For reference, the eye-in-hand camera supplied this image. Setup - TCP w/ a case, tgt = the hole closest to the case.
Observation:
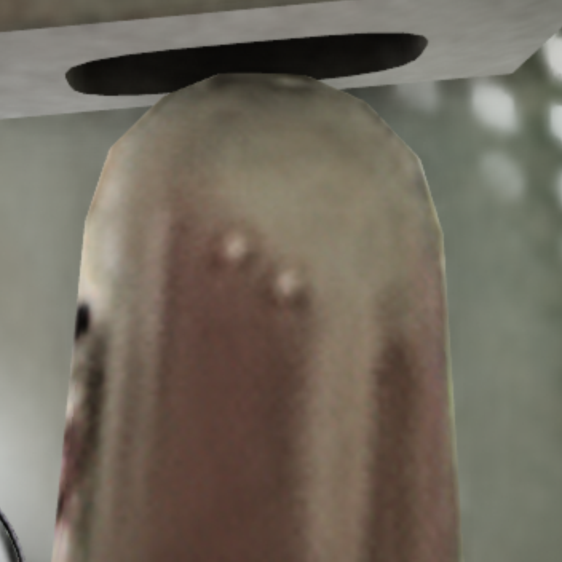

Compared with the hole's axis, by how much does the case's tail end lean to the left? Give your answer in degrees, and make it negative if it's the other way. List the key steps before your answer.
Leading end at [263, 80]
30 mm back along its center line: [257, 378]
If it were straight, that would be at [295, 379]
The difference has a component of 36.9 px to the left
At about 10.89 px/mm, that's 36.9 / 10.89 = 3.4 mm
Its tail end leans asin(3.4 / 30) = 7° that way, so its leading end points to the right
Answer: 7
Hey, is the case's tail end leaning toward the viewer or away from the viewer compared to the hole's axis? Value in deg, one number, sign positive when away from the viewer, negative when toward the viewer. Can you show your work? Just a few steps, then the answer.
If it were straight, the case would be seen about 71° from end-on
It's seen about 63° from end-on
Its tail end leans 71 - 63 = 8° toward the viewer, so its leading end points away from the viewer
Answer: -8
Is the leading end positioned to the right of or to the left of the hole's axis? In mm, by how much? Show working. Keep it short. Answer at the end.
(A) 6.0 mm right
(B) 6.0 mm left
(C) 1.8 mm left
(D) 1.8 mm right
Leading end at [263, 80], hole at [244, 66]
Gap along the axis ≈ 1.7 mm
Pushed straight in, it lands at [261, 64]
Its miss has a component of 17.4 px to the right
Scale that way ≈ 9.7 px/mm
Offset = 17.4 / 9.7 = 1.8 mm
Answer: D
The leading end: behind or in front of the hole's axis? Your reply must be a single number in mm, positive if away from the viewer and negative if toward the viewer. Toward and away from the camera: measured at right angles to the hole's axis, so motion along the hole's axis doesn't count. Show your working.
Leading end at [263, 80], hole at [244, 66]
Gap along the axis ≈ 1.7 mm
Pushed straight in, it lands at [261, 64]
Its miss has a component of 0.2 px toward the viewer
Scale that way ≈ 3.3 px/mm
Offset = 0.2 / 3.3 = 0.1 mm
Answer: -0.1
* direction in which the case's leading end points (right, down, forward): [0.06, -0.94, 0.34]
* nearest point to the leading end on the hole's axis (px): [246, 82]
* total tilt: 11 degrees
